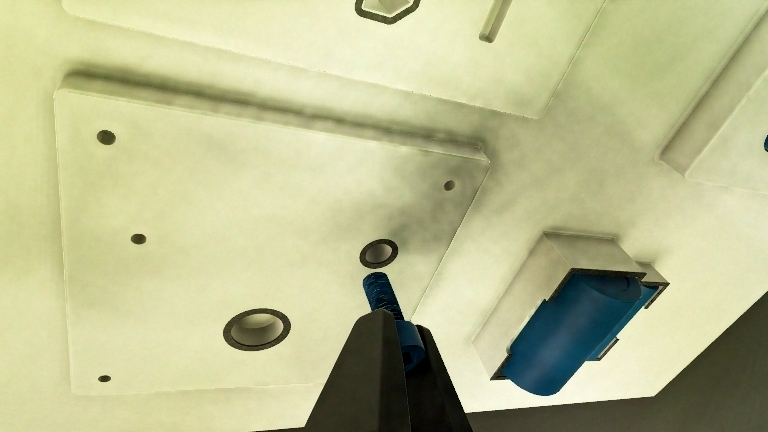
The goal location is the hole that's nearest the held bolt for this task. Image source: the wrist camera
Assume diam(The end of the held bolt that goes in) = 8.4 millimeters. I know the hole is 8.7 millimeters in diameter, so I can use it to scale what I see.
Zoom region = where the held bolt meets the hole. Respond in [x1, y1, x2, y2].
[300, 240, 410, 350]
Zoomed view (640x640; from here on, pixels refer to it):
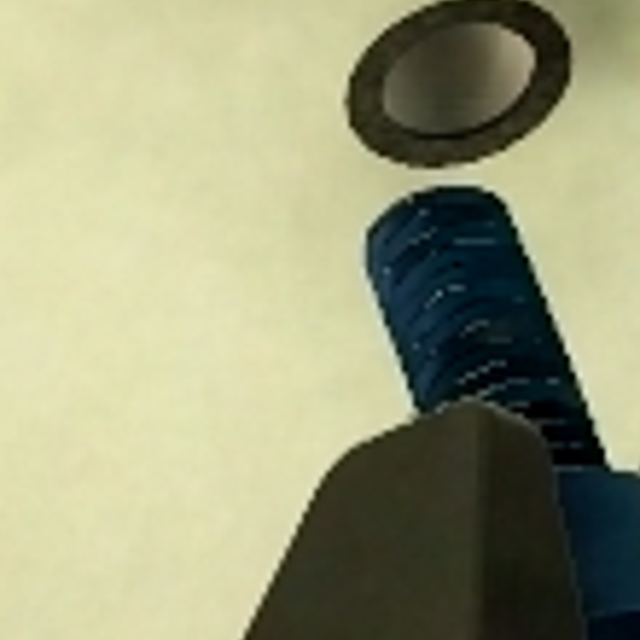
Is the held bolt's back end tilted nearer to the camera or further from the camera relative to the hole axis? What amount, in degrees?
Further, 1°
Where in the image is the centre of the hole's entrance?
(459,83)
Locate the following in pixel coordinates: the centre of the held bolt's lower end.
(435,233)
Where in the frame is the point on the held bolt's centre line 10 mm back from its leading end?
(486,377)
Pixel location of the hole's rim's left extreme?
(384,111)
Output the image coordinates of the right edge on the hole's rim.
(535,55)
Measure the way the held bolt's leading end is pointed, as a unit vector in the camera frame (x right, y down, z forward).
[-0.27, -0.62, 0.73]
